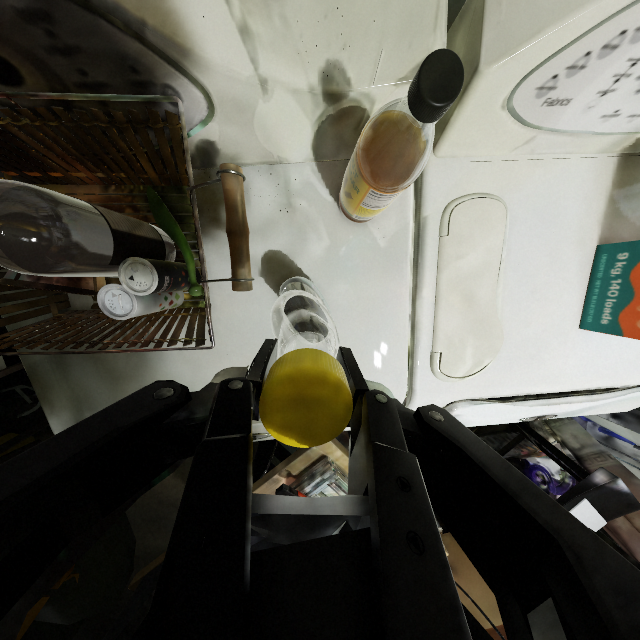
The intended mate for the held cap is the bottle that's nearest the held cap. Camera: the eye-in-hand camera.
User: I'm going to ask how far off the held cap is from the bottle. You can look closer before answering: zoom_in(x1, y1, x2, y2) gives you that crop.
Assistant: zoom_in(270, 300, 400, 430)
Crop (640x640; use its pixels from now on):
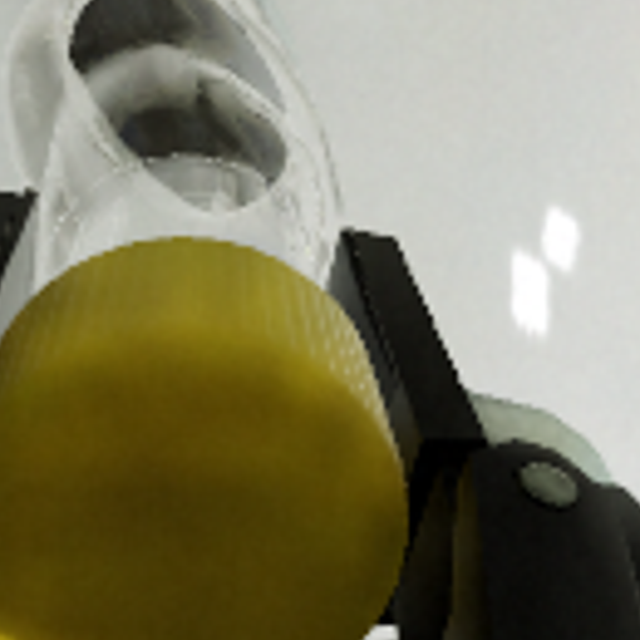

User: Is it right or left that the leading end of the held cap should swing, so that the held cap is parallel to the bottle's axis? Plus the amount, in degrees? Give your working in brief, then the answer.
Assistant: Leading end at (181, 416)
10 mm back along its center line: (180, 490)
If it were straight, that would be at (180, 483)
The difference has a component of 0.4 px right
At about 12.73 px/mm, that's 0.4 / 12.73 = 0.0 mm
Its back end leans asin(0.0 / 10) = 0° that way
=> 0 degrees

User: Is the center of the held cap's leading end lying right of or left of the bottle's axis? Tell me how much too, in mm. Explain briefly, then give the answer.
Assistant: Leading end at (181, 416), bottle at (180, 364)
Gap along the axis ≈ 11.1 mm
Pushed straight on, it lands at (182, 357)
Its miss has a component of 1.9 px right
Scale that way ≈ 9.98 px/mm
Offset = 1.9 / 9.98 = 0.2 mm
=> right, 0.2 mm
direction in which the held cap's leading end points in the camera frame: [-0.06, -0.26, 0.96]
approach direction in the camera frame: [-0.06, -0.20, 0.98]
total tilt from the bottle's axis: 4 degrees
